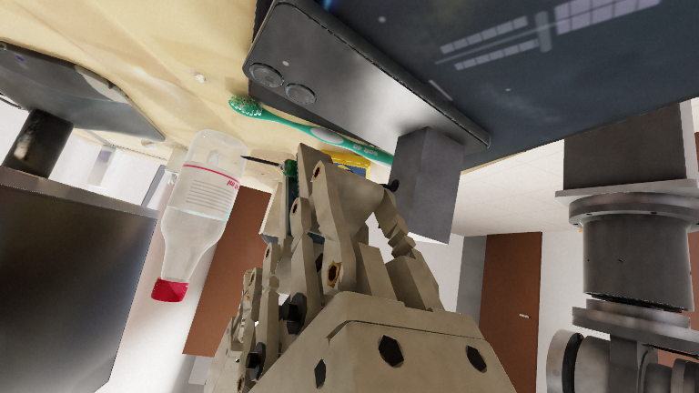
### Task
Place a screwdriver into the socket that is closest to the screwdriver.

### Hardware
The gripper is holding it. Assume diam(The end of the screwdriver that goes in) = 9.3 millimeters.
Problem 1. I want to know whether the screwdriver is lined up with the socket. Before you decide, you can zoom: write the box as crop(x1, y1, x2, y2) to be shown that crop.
crop(350, 150, 450, 250)
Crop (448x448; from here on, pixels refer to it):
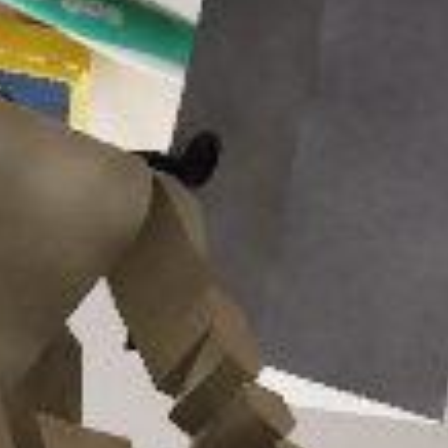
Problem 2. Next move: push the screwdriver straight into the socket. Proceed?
No. Swing the screwdriver's tail end 6 degrees up in the image and 13 degrees away from the camera, pivoting on its leading end. Move the screwdriver 5 mm up in the image and 3 mm towards the camera. Then guide it straight in.
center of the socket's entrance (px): x=199, y=159
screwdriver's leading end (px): x=167, y=181
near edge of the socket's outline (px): x=216, y=166
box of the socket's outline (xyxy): [179, 130, 220, 189]
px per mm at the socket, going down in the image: 6.1
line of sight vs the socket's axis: 55 degrees
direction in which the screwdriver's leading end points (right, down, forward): [0.76, 0.14, 0.63]
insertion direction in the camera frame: [0.84, 0.30, 0.45]
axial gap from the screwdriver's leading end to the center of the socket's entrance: 2 mm
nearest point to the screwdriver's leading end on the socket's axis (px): x=188, y=155
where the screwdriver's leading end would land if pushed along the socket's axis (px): x=178, y=185
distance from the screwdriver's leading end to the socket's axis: 6 mm
